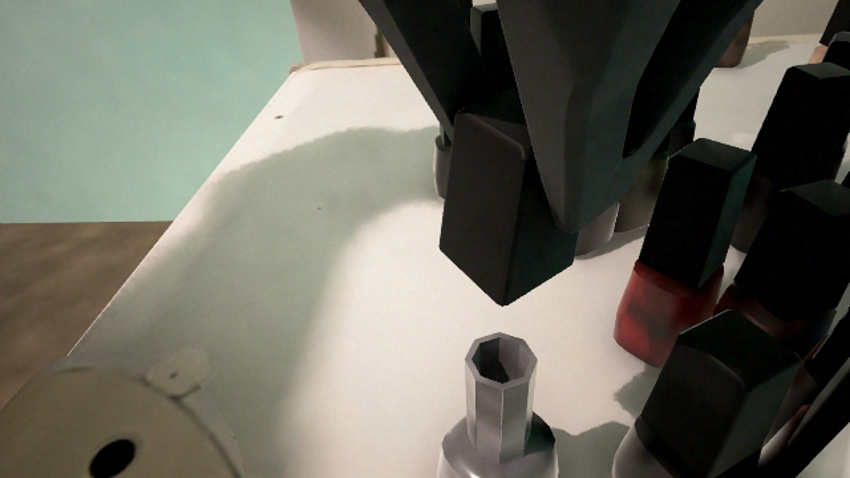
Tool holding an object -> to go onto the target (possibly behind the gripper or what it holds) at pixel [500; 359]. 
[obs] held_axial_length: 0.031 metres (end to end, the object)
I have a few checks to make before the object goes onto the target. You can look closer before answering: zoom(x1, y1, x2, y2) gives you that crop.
zoom(200, 8, 670, 478)
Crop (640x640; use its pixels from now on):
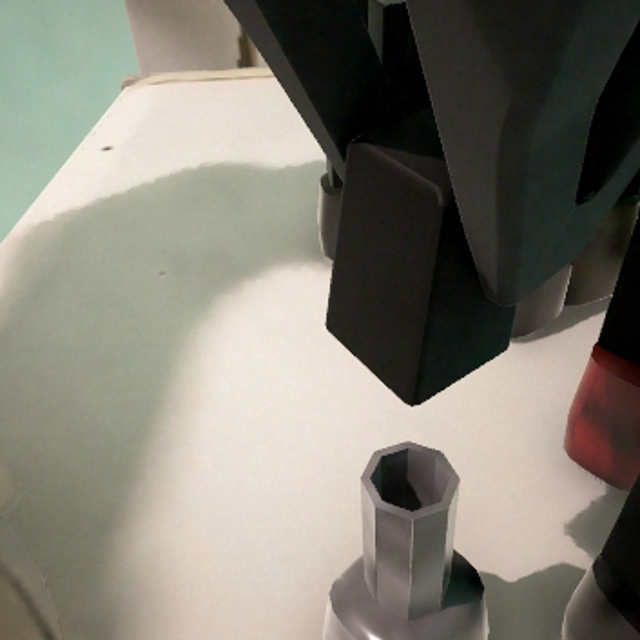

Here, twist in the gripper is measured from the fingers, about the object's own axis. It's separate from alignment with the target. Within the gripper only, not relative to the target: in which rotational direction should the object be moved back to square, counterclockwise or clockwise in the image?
Counterclockwise

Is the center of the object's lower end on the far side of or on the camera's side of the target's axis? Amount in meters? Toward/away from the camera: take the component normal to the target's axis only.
Far side, 0.0084 m

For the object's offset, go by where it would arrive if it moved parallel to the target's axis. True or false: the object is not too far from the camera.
False

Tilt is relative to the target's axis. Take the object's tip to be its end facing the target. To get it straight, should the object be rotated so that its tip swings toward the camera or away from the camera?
Toward the camera

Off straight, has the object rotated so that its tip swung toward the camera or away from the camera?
Away from the camera

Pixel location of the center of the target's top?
(409, 478)

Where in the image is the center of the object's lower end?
(415, 335)

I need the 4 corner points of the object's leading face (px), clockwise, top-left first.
(321, 324), (419, 273), (514, 345), (411, 410)

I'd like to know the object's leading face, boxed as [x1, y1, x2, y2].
[321, 273, 514, 410]

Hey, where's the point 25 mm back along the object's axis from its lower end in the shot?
(439, 187)

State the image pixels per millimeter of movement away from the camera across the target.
5.2

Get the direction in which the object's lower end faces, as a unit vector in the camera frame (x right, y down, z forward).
[0.00, 0.72, 0.69]

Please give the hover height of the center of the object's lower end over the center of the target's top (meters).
0.0218 m

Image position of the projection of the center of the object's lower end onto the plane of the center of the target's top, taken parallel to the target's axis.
(412, 437)

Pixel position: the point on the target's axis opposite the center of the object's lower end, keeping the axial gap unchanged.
(413, 374)

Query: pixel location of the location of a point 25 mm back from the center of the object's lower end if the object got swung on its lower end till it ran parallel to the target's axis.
(421, 176)
